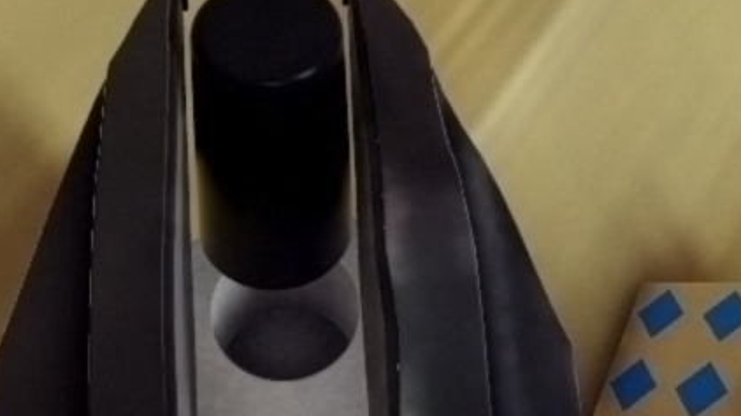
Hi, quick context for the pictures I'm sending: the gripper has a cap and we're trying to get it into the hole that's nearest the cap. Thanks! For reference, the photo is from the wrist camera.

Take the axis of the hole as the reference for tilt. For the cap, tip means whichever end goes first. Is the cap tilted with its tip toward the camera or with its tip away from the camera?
It's tilted 6° with its tip toward the camera.
